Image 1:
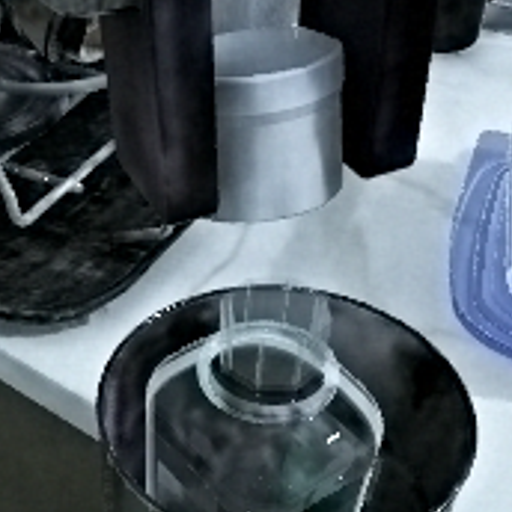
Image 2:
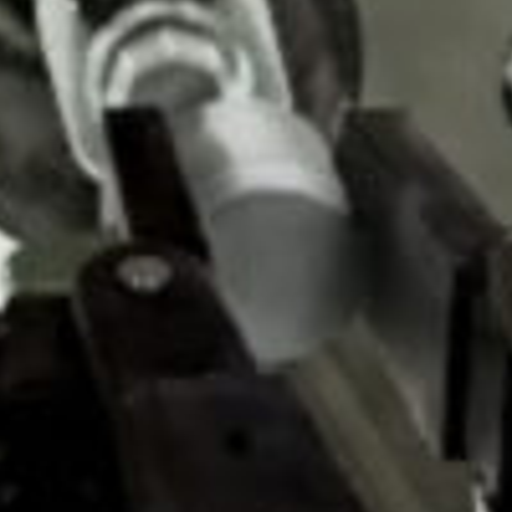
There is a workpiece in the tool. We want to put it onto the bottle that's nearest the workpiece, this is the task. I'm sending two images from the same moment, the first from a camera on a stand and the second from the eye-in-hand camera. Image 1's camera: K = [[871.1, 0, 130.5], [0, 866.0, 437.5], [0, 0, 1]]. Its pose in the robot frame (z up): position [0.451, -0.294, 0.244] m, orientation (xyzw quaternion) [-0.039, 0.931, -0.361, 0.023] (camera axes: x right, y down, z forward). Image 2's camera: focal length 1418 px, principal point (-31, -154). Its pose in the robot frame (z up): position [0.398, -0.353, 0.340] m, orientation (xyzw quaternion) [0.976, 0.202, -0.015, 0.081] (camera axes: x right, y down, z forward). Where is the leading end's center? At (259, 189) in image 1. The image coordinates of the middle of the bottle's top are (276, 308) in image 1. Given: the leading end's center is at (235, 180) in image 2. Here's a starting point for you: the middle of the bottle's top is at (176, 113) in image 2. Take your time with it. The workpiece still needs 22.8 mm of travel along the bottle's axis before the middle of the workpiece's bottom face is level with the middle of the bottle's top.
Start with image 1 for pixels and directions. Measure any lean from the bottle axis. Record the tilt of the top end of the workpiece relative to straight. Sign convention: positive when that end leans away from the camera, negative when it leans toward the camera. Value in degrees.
8°

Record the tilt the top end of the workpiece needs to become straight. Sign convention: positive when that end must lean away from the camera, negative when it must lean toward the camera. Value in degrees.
-8°
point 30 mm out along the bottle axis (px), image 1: (300, 137)
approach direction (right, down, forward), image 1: [0.01, 0.67, 0.74]
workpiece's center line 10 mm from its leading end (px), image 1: (254, 118)
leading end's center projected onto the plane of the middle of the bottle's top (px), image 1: (245, 313)

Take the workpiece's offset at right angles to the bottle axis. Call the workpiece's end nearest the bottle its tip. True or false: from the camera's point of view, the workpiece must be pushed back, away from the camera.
True

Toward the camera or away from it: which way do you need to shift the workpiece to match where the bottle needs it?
Away
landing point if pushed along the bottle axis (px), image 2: (214, 115)
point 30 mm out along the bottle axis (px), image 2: (197, 200)

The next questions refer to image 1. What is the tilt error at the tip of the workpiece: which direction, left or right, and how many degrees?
Right, 9°

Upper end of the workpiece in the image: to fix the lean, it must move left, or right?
right
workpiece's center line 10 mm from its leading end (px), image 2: (251, 230)

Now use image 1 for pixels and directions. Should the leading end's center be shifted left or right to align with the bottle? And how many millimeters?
4.7 mm right

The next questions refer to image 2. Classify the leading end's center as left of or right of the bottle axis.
right

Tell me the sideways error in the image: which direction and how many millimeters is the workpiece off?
Right, 4.9 mm

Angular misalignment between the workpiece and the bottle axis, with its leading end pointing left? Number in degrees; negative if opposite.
1
